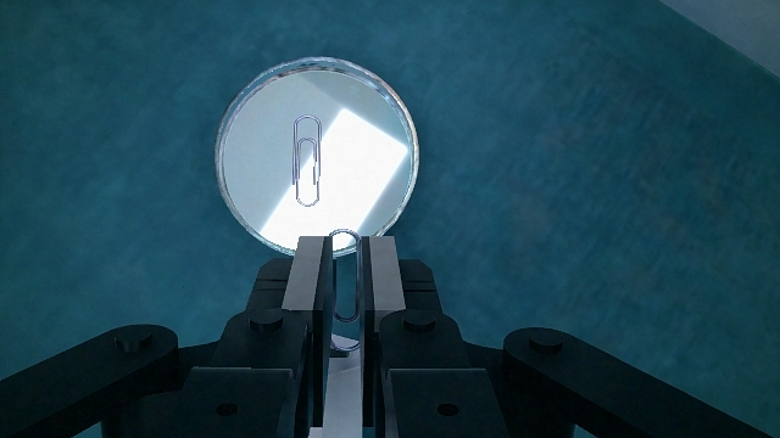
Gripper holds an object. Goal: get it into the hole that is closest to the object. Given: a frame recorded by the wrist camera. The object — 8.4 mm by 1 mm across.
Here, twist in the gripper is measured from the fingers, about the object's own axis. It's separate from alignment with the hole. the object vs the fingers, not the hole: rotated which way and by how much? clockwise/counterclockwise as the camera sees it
clockwise, 6°
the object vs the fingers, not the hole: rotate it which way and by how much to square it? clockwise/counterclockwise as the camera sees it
counterclockwise, 6°
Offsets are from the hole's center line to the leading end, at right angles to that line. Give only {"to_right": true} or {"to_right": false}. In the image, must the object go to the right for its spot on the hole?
{"to_right": false}
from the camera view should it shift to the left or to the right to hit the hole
to the left
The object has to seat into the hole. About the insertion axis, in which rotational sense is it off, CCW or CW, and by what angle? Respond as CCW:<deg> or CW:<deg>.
CW:7
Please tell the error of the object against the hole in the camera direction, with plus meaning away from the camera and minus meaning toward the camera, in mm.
-1.8 mm
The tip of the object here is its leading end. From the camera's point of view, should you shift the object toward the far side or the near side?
The far side
